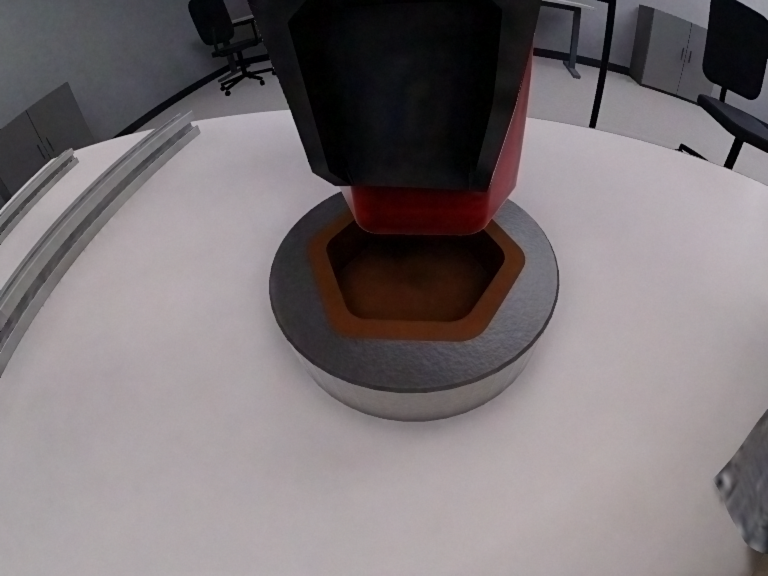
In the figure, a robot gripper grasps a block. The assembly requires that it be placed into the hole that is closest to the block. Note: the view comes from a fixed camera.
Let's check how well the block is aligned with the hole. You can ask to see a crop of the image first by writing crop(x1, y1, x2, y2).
crop(290, 90, 600, 400)
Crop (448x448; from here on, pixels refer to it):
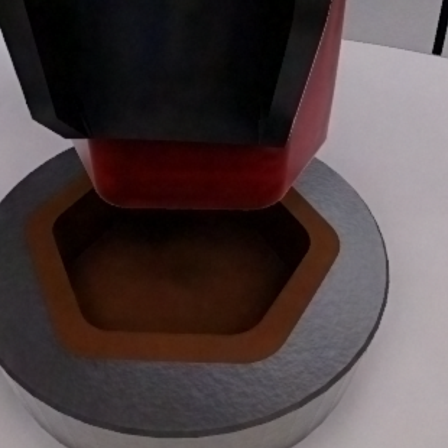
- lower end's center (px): [192, 134]
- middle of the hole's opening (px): [177, 232]
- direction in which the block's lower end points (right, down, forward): [0.09, 0.63, 0.77]
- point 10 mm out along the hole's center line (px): [174, 186]
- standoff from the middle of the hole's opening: 13.6 mm
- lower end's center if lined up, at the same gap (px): [173, 167]
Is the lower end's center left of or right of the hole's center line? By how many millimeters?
3.2 mm right
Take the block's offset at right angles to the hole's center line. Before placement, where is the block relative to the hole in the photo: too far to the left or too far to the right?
It's too far to the right.
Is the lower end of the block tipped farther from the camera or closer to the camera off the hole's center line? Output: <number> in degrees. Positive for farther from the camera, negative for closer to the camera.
0
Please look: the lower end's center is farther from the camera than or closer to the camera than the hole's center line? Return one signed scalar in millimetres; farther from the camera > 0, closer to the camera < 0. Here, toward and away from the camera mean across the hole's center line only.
9.1
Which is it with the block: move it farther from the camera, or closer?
Move it closer to the camera, 9.1 mm.
